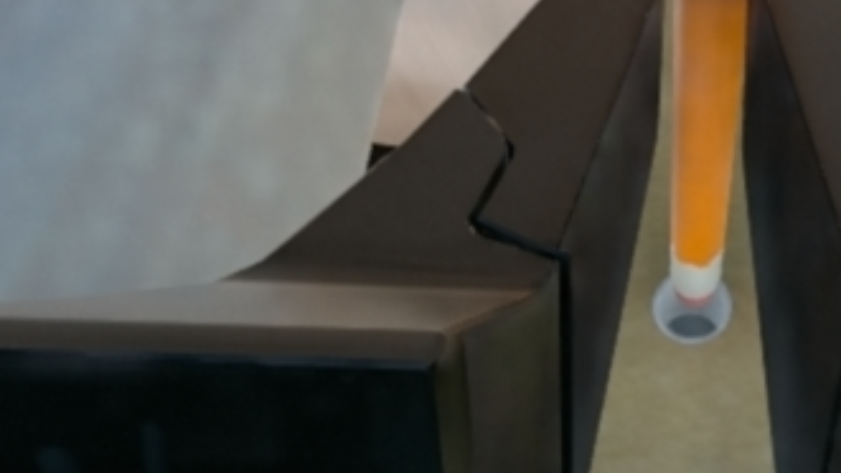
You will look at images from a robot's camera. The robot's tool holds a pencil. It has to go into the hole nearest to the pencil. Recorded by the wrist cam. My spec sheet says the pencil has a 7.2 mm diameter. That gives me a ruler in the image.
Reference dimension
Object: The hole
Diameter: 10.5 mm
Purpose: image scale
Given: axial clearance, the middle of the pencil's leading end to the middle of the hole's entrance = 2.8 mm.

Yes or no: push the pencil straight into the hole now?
No. Swing the pencil's rear end 4 degrees away from the viewer, pivoting on its leading end. Move the pencil 2 mm toward the viewer. Then guide it straight in.
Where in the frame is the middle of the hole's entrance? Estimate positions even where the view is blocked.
(692, 305)
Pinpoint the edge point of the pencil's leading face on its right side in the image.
(715, 288)
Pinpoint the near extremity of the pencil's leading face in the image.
(693, 307)
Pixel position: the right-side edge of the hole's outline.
(727, 306)
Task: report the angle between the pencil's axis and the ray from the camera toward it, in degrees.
18 degrees
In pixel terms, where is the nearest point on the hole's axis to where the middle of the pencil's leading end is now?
(692, 298)
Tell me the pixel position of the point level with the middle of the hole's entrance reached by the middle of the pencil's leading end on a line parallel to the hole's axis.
(694, 294)
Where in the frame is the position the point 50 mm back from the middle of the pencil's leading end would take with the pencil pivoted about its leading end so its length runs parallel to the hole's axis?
(702, 123)
